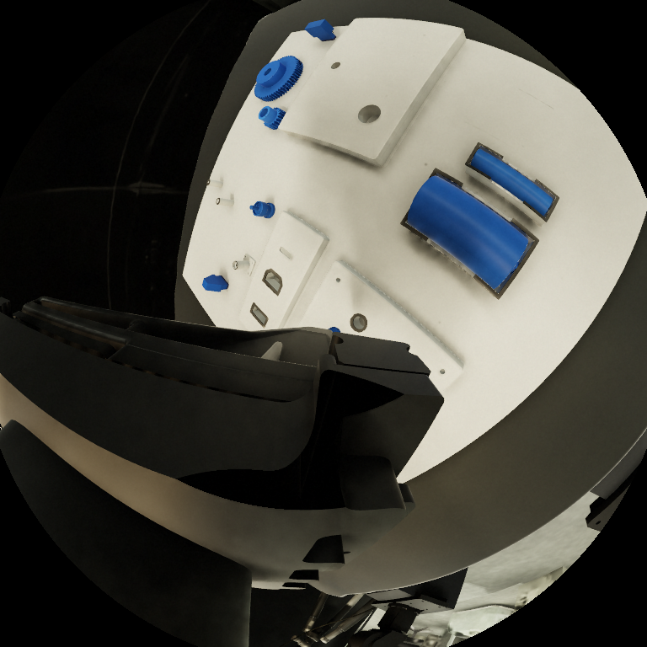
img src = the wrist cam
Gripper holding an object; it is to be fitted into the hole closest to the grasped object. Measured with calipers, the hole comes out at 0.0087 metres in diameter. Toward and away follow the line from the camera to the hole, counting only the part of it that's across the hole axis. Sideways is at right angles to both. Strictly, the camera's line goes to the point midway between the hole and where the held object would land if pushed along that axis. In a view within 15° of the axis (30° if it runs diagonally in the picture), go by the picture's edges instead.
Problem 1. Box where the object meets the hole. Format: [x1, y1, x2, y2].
[290, 270, 390, 370]
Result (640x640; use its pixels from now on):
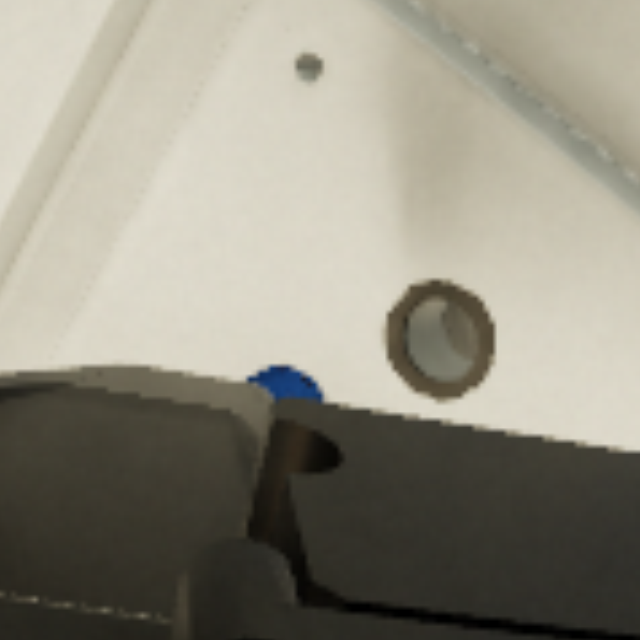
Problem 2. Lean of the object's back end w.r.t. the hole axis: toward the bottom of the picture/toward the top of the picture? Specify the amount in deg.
Unclear from this view: probably between 18° up and 15° down. I'd look again from closer, or from another side.
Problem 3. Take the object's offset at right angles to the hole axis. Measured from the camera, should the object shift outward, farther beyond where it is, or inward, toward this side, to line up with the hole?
Inward
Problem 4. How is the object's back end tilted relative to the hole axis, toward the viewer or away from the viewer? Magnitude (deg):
Unclear from this view: probably between 21° toward and 12° away. A closer look or another angle would help.
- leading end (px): [285, 408]
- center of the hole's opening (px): [439, 340]
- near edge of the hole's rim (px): [474, 325]
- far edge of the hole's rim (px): [405, 355]
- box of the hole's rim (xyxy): [402, 299, 477, 382]
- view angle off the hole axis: 28°
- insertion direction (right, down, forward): [0.56, -0.18, 0.81]
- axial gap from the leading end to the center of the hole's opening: 26.4 mm
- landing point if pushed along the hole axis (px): [417, 352]
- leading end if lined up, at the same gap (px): [309, 395]
